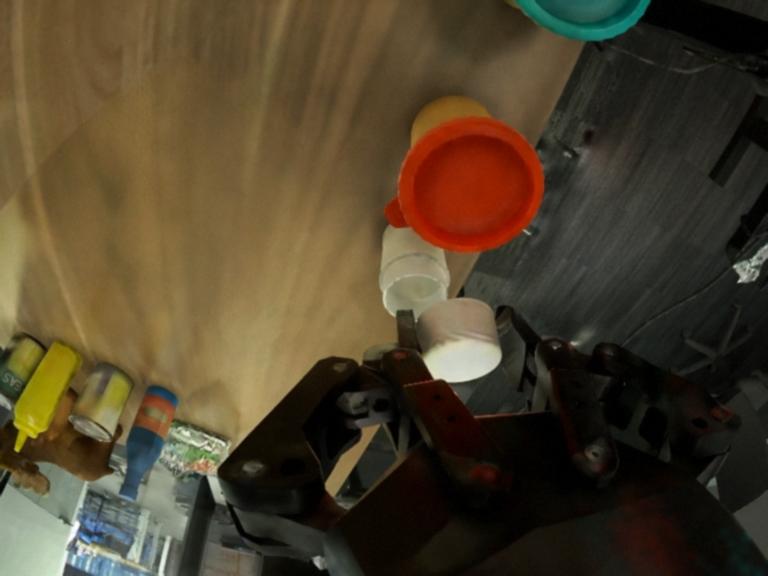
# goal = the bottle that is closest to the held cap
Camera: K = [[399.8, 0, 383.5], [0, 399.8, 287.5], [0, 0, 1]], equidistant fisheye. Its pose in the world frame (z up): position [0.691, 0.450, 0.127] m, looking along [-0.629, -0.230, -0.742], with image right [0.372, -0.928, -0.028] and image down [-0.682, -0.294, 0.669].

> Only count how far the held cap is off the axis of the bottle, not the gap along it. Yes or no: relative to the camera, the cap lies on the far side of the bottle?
No
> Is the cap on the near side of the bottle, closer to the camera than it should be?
Yes
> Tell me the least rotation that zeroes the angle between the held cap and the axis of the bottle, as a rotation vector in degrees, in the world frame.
[-6, 5, 0]
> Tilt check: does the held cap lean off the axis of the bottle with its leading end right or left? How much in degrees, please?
Left, 2°
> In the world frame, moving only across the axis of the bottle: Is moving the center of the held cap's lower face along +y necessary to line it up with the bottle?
Yes
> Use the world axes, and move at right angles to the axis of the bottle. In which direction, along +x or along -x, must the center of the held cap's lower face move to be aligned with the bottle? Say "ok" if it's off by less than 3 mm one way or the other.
-x
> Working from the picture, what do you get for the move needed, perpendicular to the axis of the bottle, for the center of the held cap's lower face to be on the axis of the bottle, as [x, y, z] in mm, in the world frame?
[-9.5, 13.2, 0.0]
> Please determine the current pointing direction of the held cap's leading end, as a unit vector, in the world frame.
[0.09, 0.10, -0.99]
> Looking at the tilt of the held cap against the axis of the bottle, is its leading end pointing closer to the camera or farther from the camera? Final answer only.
Closer
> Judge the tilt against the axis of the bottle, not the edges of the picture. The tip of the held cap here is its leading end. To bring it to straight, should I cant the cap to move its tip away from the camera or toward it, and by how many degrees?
Tip away from the camera, 8°
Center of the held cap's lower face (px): (455, 322)
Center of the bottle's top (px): (415, 299)
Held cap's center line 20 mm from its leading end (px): (461, 364)
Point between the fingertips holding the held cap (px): (452, 326)
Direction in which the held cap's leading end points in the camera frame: [-0.03, -0.76, 0.65]
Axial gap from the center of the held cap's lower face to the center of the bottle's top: 0.018 m
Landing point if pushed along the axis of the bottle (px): (451, 293)
